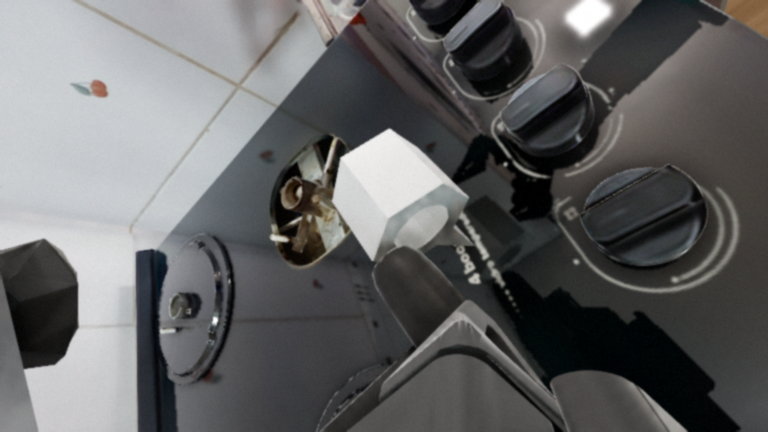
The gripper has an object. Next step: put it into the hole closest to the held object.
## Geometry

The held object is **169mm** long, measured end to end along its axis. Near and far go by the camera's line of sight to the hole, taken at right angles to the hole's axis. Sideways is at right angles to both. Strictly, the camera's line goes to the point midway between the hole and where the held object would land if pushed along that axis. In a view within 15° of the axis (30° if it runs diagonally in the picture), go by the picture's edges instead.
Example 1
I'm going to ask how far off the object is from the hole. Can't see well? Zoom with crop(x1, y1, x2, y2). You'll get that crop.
crop(250, 160, 470, 380)
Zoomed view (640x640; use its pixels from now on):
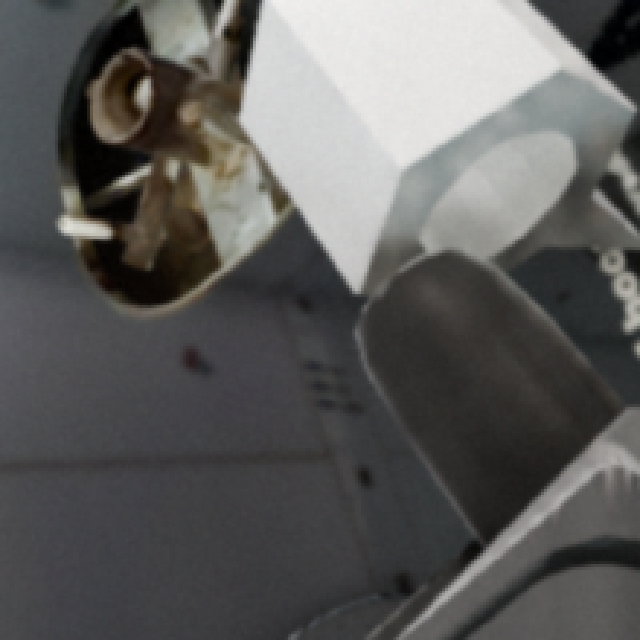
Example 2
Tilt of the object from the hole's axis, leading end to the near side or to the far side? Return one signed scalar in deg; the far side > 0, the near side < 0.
-11
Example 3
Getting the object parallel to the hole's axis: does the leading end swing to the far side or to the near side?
Far side
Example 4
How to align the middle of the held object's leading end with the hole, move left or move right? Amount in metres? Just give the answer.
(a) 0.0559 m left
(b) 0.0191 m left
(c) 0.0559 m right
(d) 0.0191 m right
d
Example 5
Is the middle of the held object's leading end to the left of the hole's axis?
Yes
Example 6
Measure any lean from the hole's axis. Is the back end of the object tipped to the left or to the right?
right
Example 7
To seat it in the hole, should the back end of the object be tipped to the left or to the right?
left
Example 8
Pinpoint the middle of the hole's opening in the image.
[501, 201]
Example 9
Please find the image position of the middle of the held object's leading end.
[403, 281]
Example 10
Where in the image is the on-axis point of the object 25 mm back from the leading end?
[510, 418]
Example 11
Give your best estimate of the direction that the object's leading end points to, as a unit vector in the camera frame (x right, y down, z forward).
[-0.59, -0.71, 0.38]
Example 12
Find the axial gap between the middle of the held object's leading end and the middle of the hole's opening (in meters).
0.0039 m
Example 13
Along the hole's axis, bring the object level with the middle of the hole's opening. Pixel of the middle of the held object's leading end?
[389, 262]
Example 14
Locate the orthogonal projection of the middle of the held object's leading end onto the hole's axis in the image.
[515, 218]
